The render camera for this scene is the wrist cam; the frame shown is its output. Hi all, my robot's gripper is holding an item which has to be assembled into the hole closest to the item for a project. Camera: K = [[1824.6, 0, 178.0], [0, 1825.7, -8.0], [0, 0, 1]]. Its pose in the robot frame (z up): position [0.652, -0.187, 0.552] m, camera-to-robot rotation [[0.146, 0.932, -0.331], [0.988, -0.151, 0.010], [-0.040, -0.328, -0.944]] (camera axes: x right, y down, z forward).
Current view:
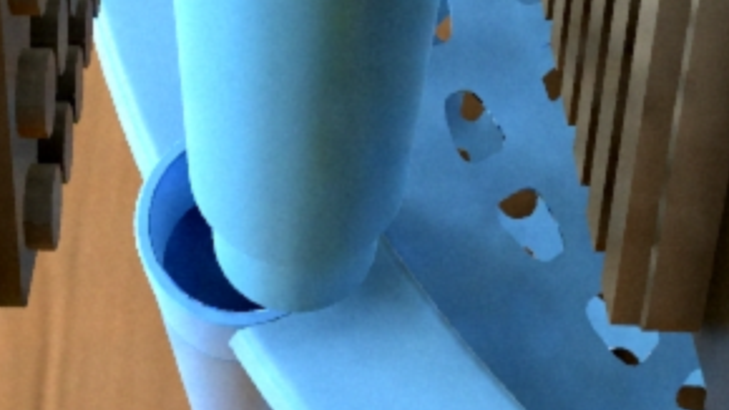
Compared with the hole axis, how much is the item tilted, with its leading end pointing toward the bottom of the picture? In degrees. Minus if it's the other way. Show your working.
Leading end at (295, 237)
30 mm back along its center line: (300, 112)
If it were straight, that would be at (301, 169)
The difference has a component of 59.0 px toward the top of the picture
At about 10.74 px/mm, that's 59.0 / 10.74 = 5.5 mm
Its back end leans asin(5.5 / 30) = 11° that way, so its leading end points toward the bottom of the picture
Answer: 11
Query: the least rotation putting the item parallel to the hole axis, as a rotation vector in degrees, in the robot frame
[2, 10, 0]
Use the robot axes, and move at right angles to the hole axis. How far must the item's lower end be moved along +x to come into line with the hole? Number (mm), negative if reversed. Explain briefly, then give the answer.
Move right ≈ -5.8 mm, along [0.15, 0.99, 0.00]
Move toward the bottom of the picture ≈ -2.6 mm, along [0.99, -0.15, 0.00]
x: -5.8 × 0.15 + -2.6 × 0.99 = -3.4 mm
Answer: -3.4
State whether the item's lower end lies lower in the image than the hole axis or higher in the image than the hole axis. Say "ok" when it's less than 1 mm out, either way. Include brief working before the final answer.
Leading end at (295, 237), hole at (240, 221)
Gap along the axis ≈ 3.9 mm
Pushed straight in, it lands at (294, 244)
Its miss has a component of 23.8 px toward the bottom of the picture
Scale that way ≈ 9.18 px/mm
Offset = 23.8 / 9.18 = 2.6 mm
Answer: Lower
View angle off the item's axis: 22°
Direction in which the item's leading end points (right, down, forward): [0.04, 0.50, 0.87]
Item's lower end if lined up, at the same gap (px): (240, 213)
